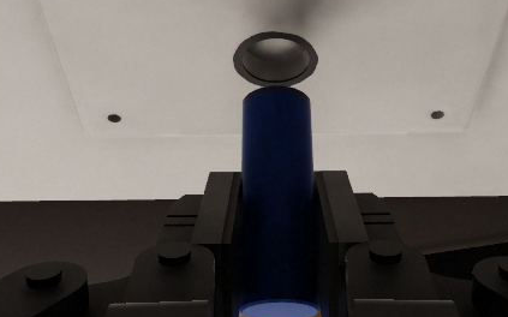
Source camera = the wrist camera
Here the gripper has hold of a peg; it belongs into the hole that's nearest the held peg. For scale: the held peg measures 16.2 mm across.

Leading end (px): (276, 102)
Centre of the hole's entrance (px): (275, 61)
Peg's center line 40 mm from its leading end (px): (279, 268)
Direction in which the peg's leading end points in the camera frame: [-0.01, -0.83, 0.55]
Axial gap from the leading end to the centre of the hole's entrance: 16 mm
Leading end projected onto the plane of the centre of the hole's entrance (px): (275, 53)
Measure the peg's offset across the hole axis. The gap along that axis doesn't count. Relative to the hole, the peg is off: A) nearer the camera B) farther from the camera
A
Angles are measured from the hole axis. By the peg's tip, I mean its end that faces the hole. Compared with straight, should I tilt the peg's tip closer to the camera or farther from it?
Farther from the camera.
